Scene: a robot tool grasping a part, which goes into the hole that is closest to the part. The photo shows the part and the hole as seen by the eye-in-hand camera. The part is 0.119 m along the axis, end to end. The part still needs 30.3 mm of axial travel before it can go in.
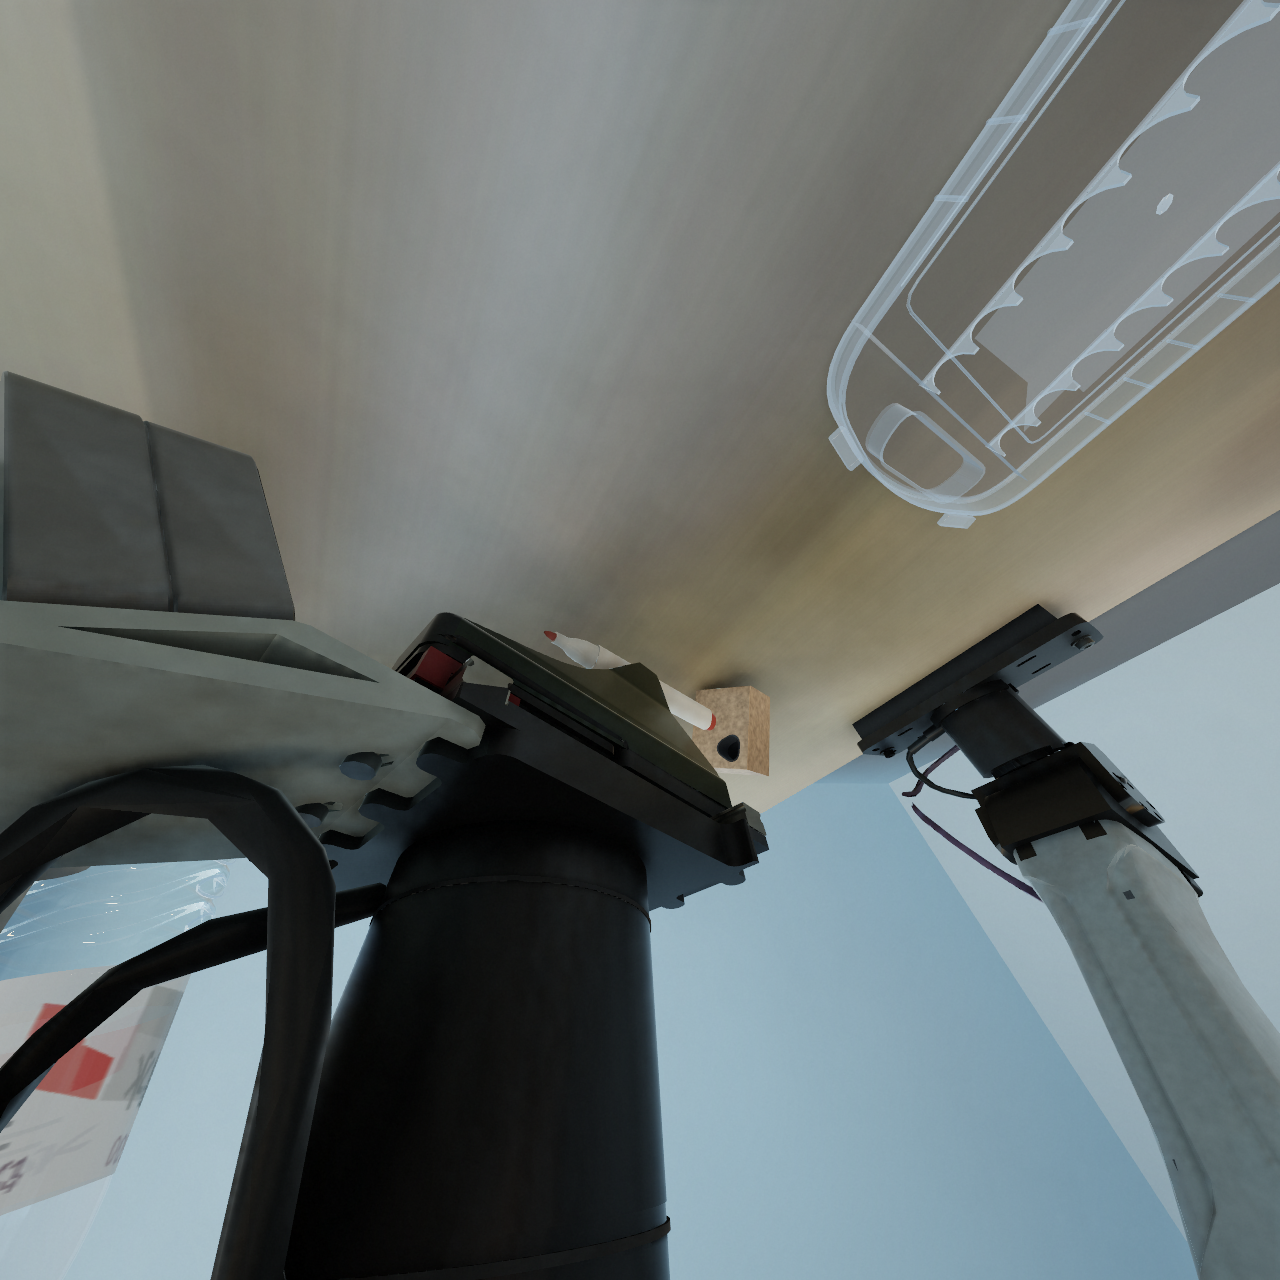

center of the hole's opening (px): [729, 747]
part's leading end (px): [709, 722]
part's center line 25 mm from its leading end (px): [684, 708]
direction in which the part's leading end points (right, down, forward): [0.67, 0.44, 0.59]
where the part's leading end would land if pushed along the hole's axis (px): [735, 733]
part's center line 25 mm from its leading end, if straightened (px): [685, 712]

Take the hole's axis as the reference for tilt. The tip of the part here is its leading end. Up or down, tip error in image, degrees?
Down 4.1°

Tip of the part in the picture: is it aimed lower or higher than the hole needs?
lower

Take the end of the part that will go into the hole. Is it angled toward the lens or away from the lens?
Toward the lens

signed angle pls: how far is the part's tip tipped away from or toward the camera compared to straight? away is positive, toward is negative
-4.0°

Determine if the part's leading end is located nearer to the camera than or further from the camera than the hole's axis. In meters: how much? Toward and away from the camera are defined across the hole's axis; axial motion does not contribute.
0.0009 m nearer
